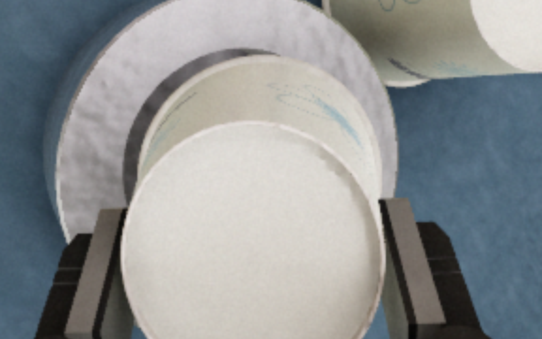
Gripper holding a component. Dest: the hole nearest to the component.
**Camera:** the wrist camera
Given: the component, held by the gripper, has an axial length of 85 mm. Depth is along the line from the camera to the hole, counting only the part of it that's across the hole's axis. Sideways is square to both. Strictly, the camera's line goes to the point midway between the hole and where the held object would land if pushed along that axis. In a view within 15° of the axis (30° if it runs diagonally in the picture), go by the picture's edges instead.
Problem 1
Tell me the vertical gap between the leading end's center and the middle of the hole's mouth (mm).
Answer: 18 mm
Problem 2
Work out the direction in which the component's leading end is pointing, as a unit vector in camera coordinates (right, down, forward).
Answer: [0.06, 0.05, 1.00]
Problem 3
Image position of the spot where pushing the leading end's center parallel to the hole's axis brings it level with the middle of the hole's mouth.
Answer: (243, 169)
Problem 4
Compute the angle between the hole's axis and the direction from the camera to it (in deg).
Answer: 21°
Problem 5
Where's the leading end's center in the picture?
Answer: (262, 179)
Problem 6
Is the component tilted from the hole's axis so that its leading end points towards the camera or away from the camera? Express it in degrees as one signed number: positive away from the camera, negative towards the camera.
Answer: 19
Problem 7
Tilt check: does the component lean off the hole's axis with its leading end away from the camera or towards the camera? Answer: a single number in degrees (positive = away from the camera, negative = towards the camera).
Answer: 19
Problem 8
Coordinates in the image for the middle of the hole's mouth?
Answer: (239, 165)
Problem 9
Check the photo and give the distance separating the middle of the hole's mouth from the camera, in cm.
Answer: 26.1 cm
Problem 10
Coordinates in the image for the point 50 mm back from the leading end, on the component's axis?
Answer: (259, 217)
